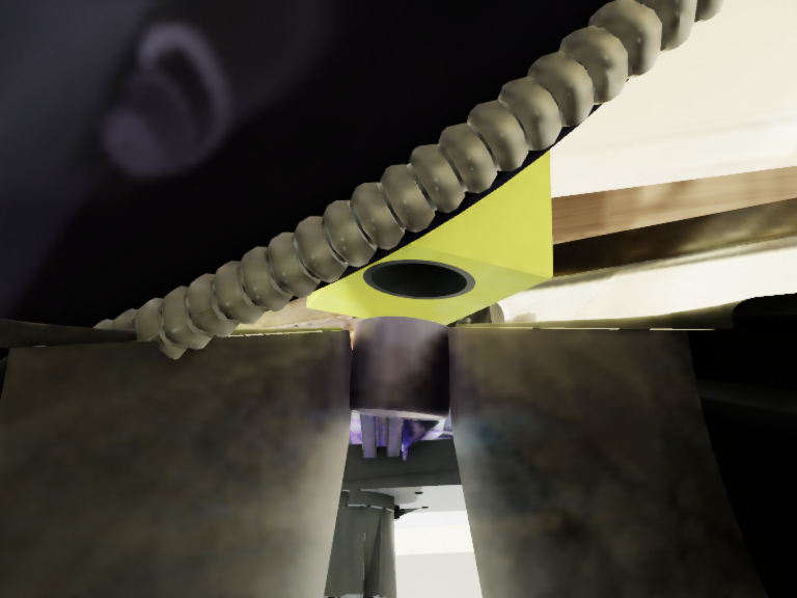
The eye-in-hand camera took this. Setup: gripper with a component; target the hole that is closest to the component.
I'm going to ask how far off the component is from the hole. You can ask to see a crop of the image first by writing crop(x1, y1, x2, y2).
crop(300, 210, 580, 490)
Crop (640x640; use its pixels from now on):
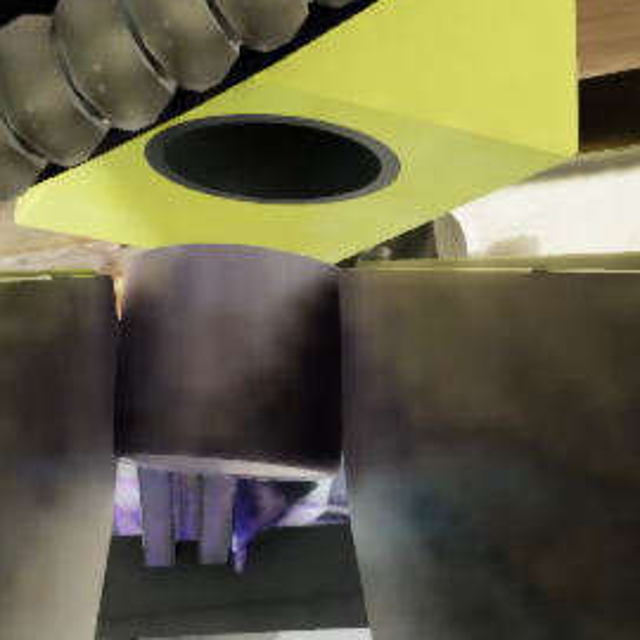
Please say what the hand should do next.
Shift the component 2 mm right and 3 mm farther from the camera. Then guide it straight in.
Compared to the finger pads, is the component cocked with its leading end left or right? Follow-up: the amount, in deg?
6° right
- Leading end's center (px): (238, 275)
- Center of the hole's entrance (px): (271, 164)
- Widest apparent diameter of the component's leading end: 227 px
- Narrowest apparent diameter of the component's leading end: 58 px
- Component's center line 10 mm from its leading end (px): (227, 402)
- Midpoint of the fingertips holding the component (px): (216, 319)
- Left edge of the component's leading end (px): (126, 266)
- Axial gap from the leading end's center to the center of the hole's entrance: 11 mm
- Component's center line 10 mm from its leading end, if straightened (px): (229, 402)
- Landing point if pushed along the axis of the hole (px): (248, 148)
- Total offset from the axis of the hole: 4 mm
